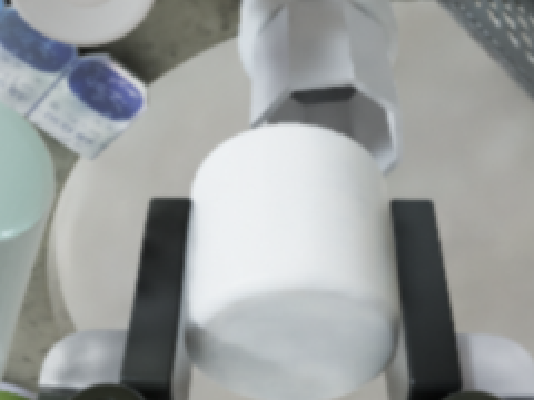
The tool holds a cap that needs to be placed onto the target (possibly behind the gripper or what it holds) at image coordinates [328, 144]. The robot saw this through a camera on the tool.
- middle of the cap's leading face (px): (289, 192)
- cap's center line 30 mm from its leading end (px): (292, 329)
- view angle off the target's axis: 36°
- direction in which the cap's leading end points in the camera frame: [-0.02, -0.59, 0.81]
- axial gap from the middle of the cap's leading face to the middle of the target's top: 0.68 cm
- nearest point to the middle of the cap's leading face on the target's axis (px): (330, 167)
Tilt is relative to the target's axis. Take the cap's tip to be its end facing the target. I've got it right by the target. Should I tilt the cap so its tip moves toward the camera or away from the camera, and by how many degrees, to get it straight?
Tip away from the camera, 4°
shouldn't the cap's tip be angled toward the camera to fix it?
no
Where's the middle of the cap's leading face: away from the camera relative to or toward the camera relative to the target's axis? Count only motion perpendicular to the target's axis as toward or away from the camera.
away
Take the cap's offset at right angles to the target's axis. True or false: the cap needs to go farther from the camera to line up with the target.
False
